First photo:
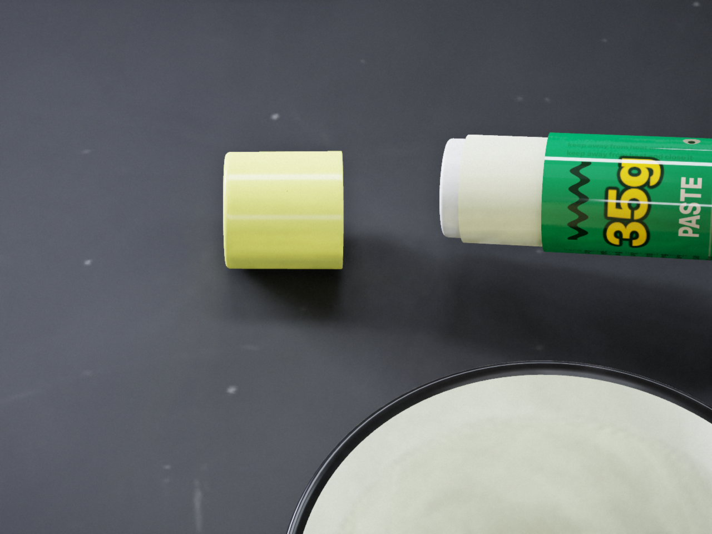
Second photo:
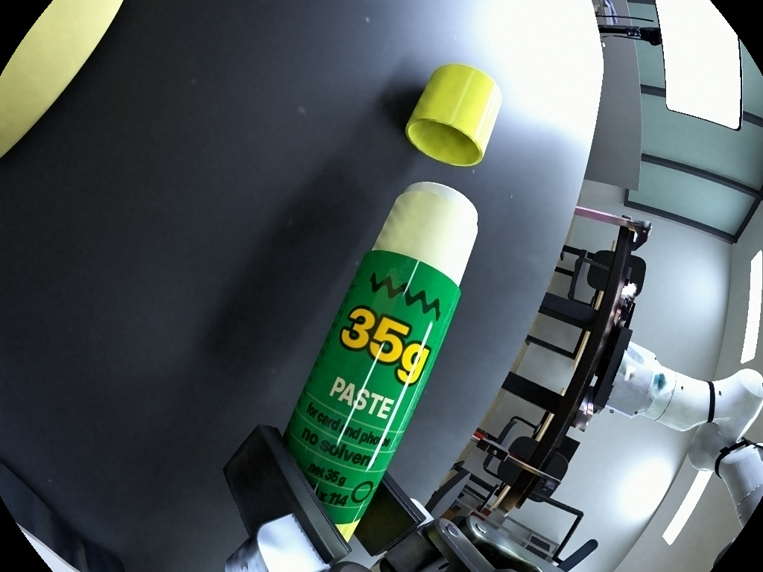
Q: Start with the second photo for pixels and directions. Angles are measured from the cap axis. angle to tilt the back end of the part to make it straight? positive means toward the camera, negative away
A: -13.9°
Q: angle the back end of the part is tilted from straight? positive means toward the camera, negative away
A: +13.9°
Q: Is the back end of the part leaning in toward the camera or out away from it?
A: toward
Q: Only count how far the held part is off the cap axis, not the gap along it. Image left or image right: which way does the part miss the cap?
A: Image right
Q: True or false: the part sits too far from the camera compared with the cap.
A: False
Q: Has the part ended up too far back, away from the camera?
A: No
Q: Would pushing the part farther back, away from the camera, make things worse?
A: No
